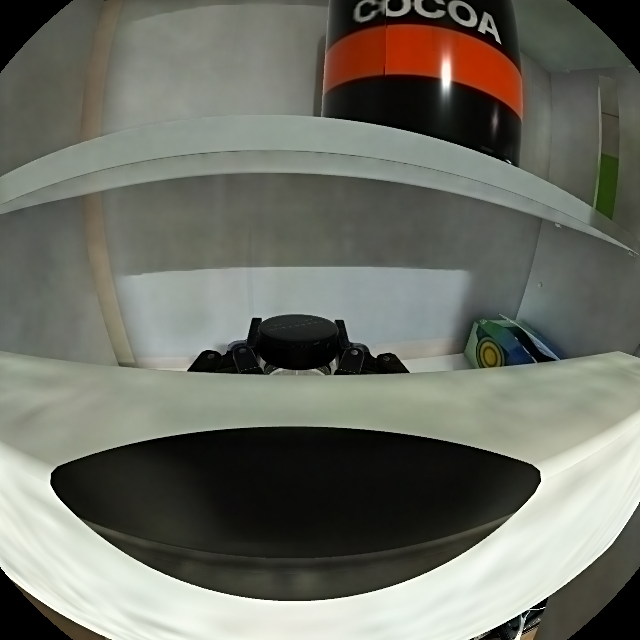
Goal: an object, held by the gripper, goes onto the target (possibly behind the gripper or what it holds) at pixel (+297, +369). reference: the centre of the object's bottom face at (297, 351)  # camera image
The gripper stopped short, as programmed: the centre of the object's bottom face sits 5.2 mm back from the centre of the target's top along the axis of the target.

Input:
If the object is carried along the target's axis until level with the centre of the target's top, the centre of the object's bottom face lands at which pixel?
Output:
(297, 357)
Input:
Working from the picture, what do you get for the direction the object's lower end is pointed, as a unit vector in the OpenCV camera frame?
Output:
[-0.05, 0.95, 0.32]
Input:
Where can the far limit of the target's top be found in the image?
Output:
(297, 349)
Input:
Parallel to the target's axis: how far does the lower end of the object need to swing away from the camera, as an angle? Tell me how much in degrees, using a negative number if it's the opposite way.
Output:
9
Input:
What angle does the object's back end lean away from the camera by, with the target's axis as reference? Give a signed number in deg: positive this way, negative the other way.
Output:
9
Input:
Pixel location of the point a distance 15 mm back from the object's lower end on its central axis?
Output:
(298, 331)
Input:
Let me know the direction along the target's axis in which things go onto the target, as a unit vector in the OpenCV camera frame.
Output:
[-0.05, 0.89, 0.46]
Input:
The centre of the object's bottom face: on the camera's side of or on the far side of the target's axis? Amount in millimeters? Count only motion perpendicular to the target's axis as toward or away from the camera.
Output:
far side, 13.8 mm
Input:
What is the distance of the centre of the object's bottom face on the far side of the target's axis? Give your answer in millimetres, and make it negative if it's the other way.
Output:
13.8
